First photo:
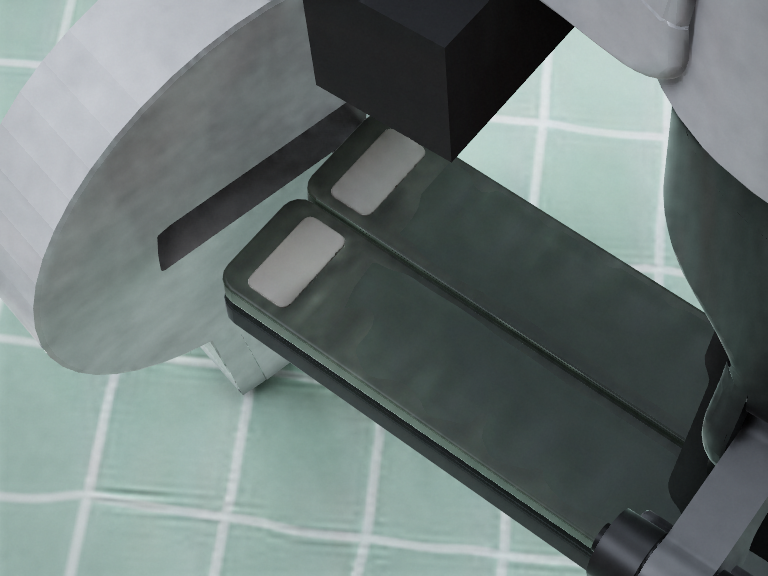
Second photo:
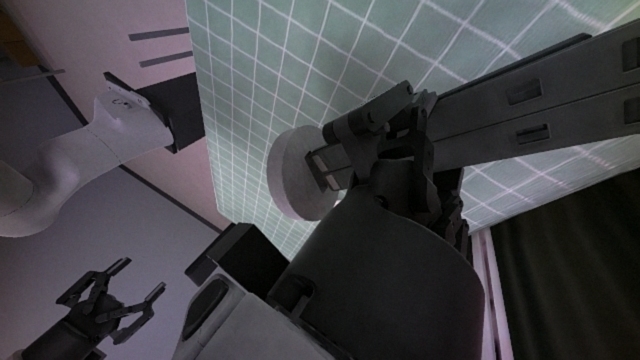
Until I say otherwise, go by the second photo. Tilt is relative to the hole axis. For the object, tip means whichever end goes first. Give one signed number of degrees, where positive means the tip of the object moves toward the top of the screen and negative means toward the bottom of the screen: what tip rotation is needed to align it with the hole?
9
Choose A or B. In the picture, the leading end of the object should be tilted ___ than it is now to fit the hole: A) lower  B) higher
B
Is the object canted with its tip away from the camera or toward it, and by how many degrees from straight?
Tip away from the camera, 9°
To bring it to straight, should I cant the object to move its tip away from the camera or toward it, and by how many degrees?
Tip toward the camera, 9°
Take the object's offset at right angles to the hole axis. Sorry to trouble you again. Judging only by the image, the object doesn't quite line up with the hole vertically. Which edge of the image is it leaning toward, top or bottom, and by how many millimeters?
Top, 2 mm
